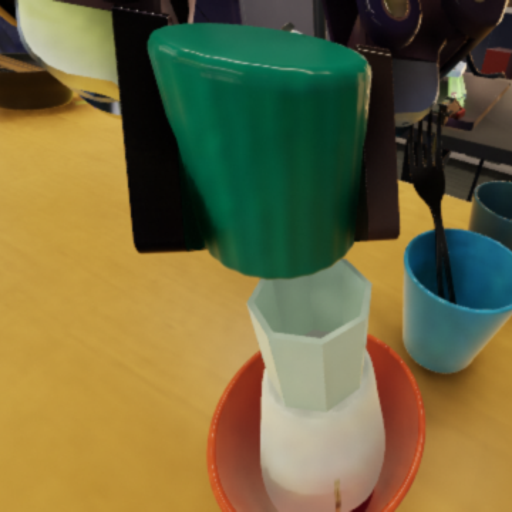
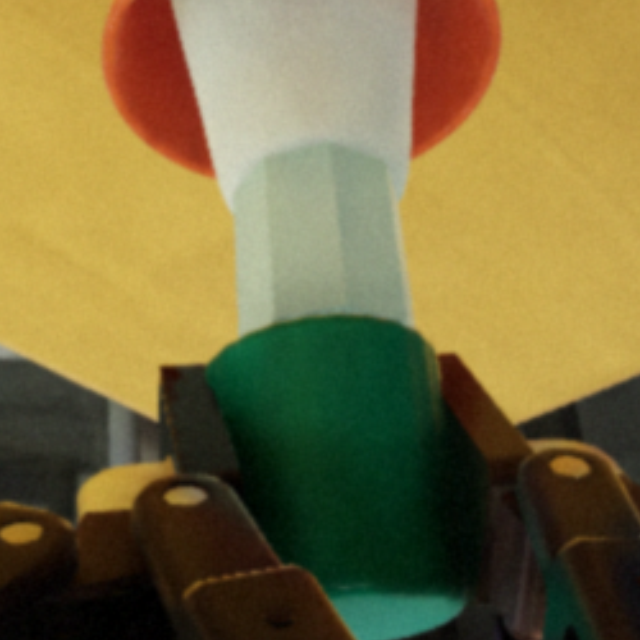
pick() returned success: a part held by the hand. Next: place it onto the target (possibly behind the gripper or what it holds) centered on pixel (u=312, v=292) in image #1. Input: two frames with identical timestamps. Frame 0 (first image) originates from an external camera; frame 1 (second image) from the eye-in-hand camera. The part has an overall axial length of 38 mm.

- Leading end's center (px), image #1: (284, 231)
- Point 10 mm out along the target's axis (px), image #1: (310, 261)
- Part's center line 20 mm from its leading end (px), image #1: (278, 152)
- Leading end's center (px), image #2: (318, 367)
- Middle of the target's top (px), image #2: (330, 355)
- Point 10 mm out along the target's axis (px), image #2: (334, 411)
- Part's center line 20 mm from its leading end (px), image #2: (332, 496)
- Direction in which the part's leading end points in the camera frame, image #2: [-0.02, -0.84, 0.55]
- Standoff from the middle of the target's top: 10 mm
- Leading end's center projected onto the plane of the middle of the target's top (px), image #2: (314, 312)
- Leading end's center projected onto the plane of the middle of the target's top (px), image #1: (288, 260)

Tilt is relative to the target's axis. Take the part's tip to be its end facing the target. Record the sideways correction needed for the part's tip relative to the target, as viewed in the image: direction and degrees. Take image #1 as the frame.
Right, 2°

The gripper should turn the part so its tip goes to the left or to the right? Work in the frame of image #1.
So the tip goes to the right.

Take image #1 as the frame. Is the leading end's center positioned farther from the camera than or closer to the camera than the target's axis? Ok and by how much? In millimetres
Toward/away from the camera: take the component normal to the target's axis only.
13 mm farther

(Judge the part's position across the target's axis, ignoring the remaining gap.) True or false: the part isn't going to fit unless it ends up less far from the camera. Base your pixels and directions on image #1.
True

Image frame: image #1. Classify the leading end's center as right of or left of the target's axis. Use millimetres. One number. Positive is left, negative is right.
5

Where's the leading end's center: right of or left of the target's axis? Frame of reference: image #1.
Left

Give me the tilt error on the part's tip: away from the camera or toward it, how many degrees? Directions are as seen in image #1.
Away from the camera, 3°

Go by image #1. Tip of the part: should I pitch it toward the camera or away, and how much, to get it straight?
Toward, 3°
